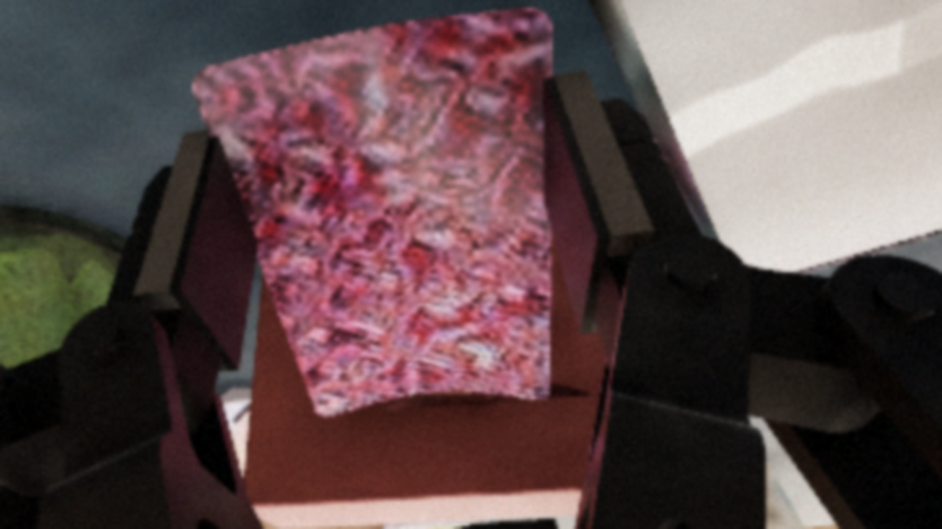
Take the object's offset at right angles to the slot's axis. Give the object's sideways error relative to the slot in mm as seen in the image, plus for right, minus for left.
-14 mm
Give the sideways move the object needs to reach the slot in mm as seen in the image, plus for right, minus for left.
+14 mm
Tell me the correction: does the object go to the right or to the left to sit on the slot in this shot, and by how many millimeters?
To the right, 14 millimeters
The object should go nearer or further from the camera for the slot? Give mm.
Further, 12 mm.
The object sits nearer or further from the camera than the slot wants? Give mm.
Nearer, 12 mm.
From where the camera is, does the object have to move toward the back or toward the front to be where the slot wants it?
back
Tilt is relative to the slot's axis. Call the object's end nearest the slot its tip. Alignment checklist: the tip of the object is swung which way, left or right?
right
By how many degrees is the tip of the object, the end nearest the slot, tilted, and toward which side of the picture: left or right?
2.8° to the right
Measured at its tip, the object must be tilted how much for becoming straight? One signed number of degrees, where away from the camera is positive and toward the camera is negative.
+20.3°
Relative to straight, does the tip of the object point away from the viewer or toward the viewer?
toward
